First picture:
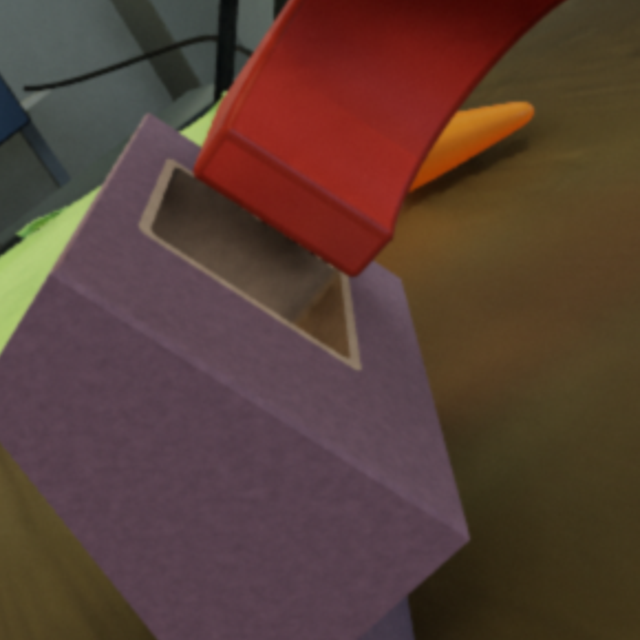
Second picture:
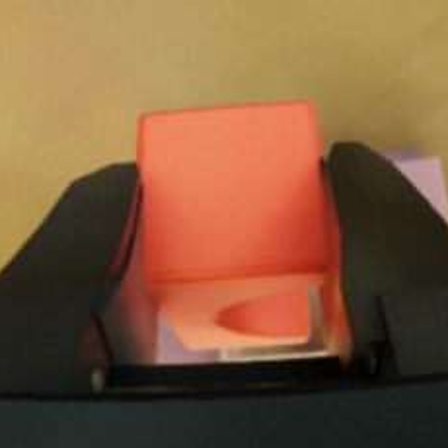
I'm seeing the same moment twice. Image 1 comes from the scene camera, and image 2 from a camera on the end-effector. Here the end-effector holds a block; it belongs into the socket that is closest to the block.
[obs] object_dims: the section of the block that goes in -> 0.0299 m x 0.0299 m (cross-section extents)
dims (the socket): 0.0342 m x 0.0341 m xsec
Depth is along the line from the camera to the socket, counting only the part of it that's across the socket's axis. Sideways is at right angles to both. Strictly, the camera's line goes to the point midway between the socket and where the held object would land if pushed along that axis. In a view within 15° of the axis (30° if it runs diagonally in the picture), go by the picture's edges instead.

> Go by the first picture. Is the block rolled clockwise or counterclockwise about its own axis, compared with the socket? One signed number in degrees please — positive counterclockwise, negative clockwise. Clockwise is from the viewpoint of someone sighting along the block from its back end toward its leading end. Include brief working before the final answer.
Across its leading end, its midline runs from (203, 139) to (357, 238)
Matched to the socket, that would run from (203, 138) to (357, 239)
So it's rolled about 1° counterclockwise
So: 1
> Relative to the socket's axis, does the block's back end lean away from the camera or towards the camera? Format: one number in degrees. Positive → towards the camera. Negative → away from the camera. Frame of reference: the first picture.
9
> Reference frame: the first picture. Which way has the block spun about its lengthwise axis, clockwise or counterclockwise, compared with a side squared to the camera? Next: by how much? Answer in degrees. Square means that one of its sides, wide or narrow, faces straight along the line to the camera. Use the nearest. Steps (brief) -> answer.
Across its leading end, its midline runs from (203, 139) to (357, 238)
Square to the camera, that would run from (207, 133) to (355, 245)
So it's rolled about 11° counterclockwise
So: Counterclockwise, 11°
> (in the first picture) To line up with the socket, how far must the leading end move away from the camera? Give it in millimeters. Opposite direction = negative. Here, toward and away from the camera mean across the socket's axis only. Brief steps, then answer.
The first picture: leading end at (281, 189), socket at (255, 254)
The second picture: leading end at (243, 288), socket at (289, 288)
Let g be the gap along the axis, d the offset away from the first picture's camera, and s the offset to the right in the first picture
s ≈ -2.9 mm
In the first picture it looks 10.6 mm out along the axis: 0.95 g + 0.3 d = 10.6
In the second picture it looks -10.2 mm across the axis (right is positive): -0.85 d + 0.52 s = -10.2
Solving: g = 7.9 mm, d = 10.2 mm
So: -10.2
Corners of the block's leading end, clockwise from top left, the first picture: (217, 106), (359, 199), (354, 284), (187, 177)
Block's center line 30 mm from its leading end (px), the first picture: (408, 24)
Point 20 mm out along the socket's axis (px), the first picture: (337, 146)
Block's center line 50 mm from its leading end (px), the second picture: (228, 206)
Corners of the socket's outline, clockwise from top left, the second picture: (223, 235), (348, 220), (362, 347), (227, 359)
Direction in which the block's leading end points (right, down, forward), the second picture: [0.10, 0.36, 0.93]
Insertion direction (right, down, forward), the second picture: [0.25, 0.35, 0.90]
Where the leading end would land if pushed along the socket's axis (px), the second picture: (250, 296)
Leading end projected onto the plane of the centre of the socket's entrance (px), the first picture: (252, 228)
